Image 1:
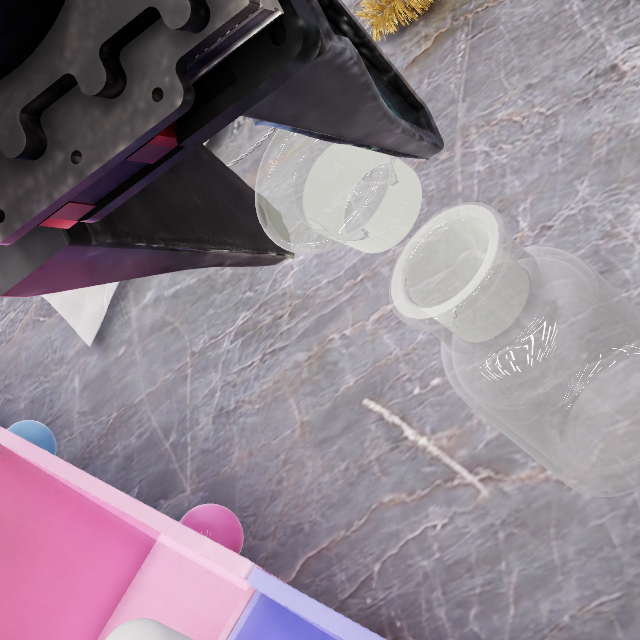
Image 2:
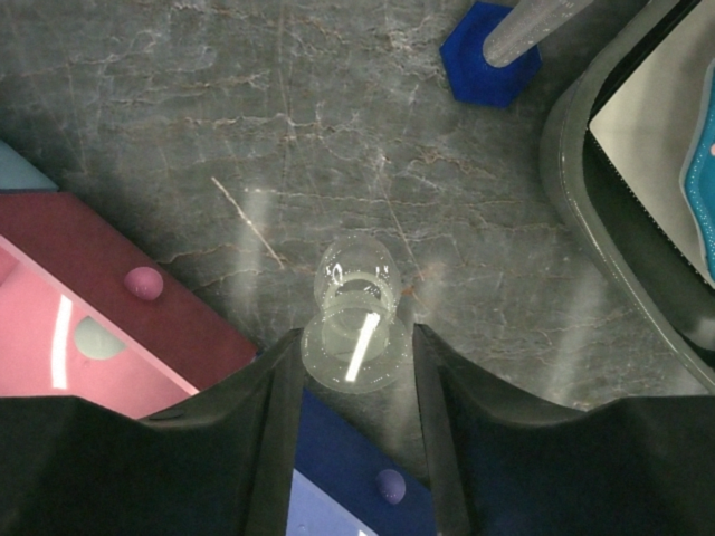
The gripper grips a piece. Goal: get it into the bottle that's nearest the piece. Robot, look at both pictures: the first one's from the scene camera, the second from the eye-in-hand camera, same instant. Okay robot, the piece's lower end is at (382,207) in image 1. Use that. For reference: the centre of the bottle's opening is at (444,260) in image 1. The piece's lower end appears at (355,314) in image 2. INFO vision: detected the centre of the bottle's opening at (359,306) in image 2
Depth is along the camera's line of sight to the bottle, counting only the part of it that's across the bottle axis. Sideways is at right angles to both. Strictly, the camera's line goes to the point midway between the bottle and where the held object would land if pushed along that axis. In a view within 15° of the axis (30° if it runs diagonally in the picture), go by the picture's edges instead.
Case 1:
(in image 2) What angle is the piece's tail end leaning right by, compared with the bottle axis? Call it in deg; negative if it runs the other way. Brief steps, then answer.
Leading end at (355,314)
20 mm back along its center line: (355,346)
If it were straight, that would be at (355,333)
The difference has a component of 0.9 px left
At about 2.88 px/mm, that's 0.9 / 2.88 = 0.3 mm
Its tail end leans asin(0.3 / 20) = 1° that way, so its leading end points right
Answer: -1
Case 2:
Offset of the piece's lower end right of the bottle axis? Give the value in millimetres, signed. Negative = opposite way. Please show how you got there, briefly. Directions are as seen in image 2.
Leading end at (355,314), bottle at (359,306)
Gap along the axis ≈ 20.8 mm
Pushed straight in, it lands at (354,299)
Its miss has a component of 3.8 px left
Scale that way ≈ 2.26 px/mm
Offset = 3.8 / 2.26 = 1.7 mm
Answer: -1.7
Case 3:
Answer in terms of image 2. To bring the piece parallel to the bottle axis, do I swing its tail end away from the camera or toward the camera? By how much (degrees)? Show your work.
Leading end at (355,314)
20 mm back along its center line: (355,346)
If it were straight, that would be at (355,333)
The difference has a component of 13.9 px away from the camera
At about 2.71 px/mm, that's 13.9 / 2.71 = 5.1 mm
Its tail end leans asin(5.1 / 20) = 15° that way, so its leading end points toward the camera
Answer: 15° toward
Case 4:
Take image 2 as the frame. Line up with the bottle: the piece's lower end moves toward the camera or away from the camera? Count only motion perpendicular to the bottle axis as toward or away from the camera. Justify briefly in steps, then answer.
Image 2: leading end at (355,314), bottle at (359,306)
Image 1: leading end at (382,207), bottle at (444,260)
Let g be the gap along the axis, d the offset away from image 2's camera, and s the offset to the right in image 2
s ≈ -1.7 mm
In image 2 it looks 3.3 mm out along the axis: 0.3 g + 0.95 d + 0.01 s = 3.3
In image 1 it looks 18.7 mm out along the axis: 0.8 g - 0.53 d - 0.27 s = 18.7
Solving: g = 20.8 mm, d = -3.1 mm
Answer: Away
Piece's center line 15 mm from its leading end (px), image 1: (342,183)
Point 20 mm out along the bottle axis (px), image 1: (391,214)
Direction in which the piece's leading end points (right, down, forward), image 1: [0.62, 0.30, 0.72]
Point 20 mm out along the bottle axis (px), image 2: (359,321)
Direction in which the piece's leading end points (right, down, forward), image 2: [-0.01, -0.45, 0.89]
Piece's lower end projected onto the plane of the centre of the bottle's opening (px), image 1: (437,255)
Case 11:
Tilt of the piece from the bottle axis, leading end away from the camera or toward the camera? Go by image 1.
Away
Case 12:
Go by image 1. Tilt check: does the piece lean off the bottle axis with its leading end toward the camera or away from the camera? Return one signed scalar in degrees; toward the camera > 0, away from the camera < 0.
-13
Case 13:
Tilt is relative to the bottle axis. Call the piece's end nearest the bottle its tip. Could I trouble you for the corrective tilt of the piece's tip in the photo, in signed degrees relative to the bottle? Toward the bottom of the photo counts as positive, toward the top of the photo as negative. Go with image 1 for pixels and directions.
+7°
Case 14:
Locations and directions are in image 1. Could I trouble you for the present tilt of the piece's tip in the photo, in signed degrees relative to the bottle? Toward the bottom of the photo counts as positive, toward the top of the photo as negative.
-7°
